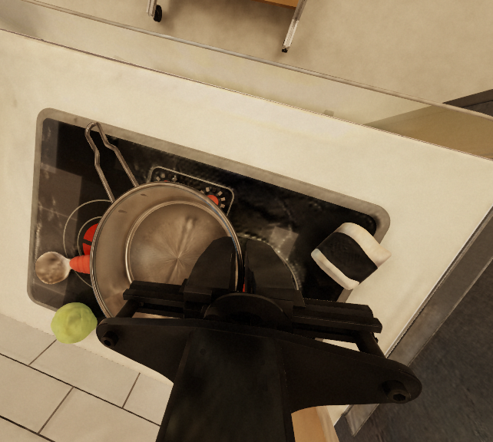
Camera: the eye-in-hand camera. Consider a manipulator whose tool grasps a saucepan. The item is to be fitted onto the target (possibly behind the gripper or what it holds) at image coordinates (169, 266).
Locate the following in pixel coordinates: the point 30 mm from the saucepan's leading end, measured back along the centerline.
(159, 265)
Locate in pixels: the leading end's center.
(178, 258)
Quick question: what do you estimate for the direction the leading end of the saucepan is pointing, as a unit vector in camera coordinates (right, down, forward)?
[0.27, 0.02, 0.96]
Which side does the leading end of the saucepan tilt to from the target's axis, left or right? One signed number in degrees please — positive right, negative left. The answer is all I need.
5.4
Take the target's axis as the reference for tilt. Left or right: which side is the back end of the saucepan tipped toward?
Left
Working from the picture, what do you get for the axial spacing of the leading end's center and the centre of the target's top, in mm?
24.3 mm
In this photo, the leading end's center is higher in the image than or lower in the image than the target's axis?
higher
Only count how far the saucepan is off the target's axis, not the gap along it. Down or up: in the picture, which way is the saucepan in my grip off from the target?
up
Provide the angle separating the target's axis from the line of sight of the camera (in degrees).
31.8 degrees
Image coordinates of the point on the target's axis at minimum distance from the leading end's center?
(159, 281)
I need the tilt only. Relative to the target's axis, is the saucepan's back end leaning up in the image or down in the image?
up
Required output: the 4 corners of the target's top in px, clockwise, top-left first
(43, 113), (384, 217), (280, 400), (31, 298)
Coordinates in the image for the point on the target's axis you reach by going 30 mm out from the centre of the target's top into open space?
(157, 285)
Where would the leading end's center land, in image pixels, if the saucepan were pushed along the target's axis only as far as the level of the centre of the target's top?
(186, 246)
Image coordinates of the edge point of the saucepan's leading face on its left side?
(126, 253)
